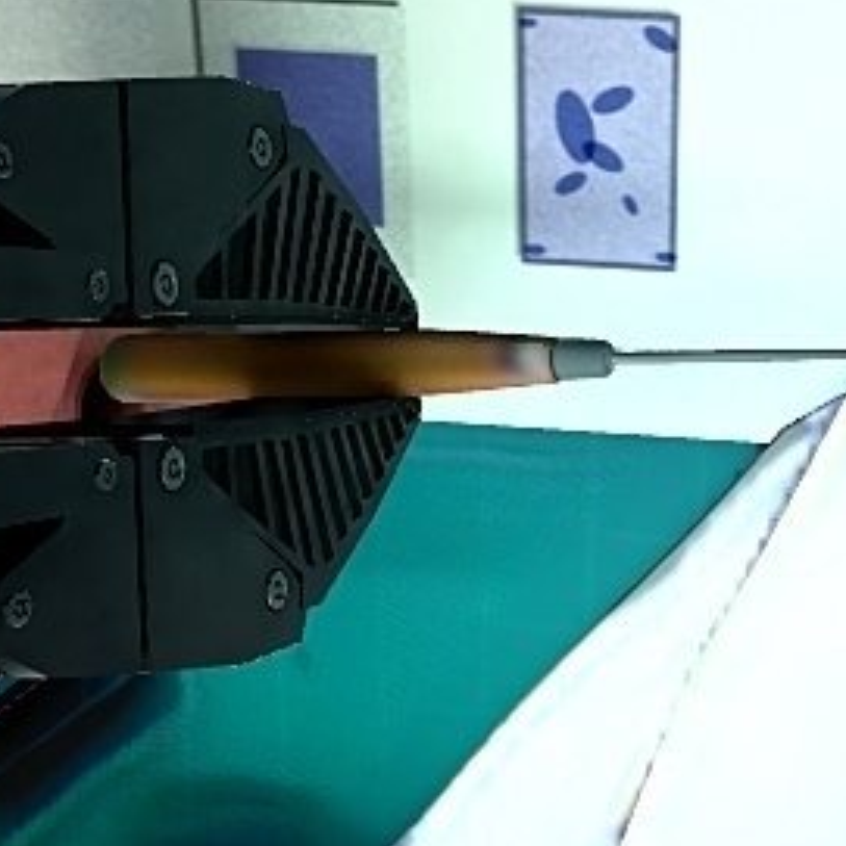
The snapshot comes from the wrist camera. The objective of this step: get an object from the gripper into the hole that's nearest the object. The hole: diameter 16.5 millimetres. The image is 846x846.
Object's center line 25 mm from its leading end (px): (255, 365)
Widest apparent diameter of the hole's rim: 99 px
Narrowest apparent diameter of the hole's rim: 58 px
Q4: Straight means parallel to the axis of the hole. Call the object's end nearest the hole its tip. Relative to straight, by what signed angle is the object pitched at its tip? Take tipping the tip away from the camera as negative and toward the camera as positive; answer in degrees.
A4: -8°
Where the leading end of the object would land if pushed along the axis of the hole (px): (100, 367)
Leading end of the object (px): (118, 368)
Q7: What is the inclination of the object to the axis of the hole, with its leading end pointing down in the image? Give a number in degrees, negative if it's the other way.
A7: 3
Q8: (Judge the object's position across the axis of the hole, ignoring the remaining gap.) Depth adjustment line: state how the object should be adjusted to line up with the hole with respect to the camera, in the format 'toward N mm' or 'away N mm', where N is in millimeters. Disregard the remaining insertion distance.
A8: away 4 mm
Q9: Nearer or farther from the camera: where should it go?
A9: farther
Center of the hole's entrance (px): (110, 410)
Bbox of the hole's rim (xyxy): [80, 361, 139, 459]
